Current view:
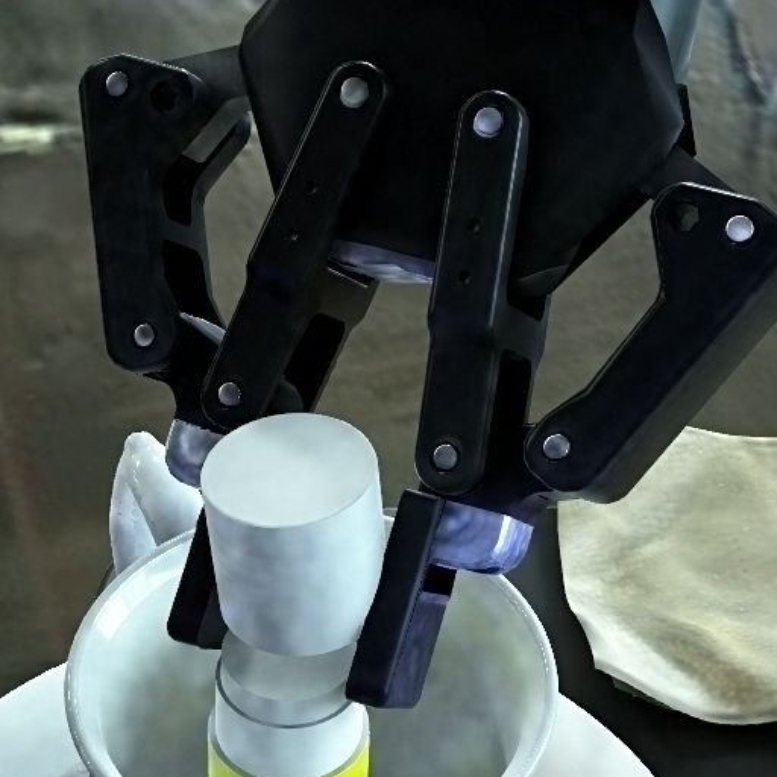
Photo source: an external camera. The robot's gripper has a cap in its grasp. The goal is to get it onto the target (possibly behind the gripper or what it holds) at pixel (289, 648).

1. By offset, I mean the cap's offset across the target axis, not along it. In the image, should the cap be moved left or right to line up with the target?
Left
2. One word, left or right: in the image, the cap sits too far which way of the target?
right
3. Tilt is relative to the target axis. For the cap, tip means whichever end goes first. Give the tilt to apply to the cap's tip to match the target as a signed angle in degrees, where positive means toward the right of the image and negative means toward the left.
-6°
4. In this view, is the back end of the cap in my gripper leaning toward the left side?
Yes
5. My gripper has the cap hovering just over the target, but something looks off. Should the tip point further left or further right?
Further left.
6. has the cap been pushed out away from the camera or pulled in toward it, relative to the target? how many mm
pushed out away from the camera, 1 mm
